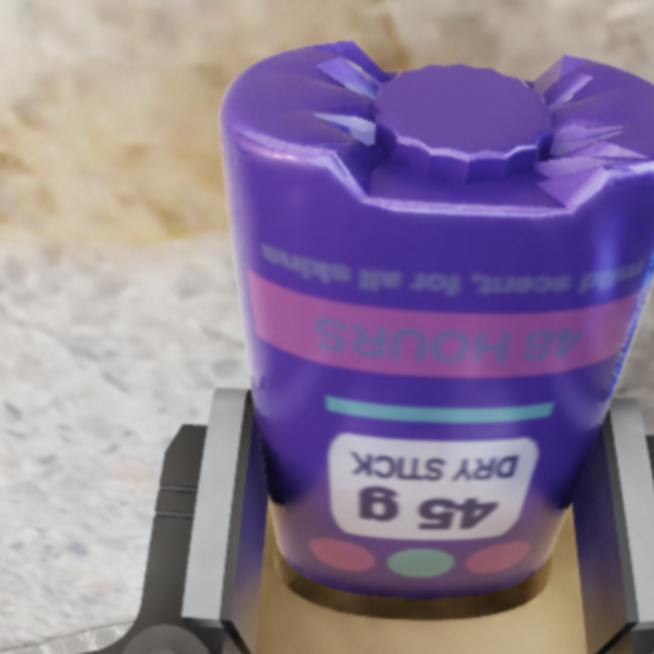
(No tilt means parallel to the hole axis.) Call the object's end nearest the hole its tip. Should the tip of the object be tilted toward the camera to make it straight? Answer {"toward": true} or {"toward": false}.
{"toward": true}

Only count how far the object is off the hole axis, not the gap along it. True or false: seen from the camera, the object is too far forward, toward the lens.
False

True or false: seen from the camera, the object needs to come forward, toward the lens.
True

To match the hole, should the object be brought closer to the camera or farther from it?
Closer
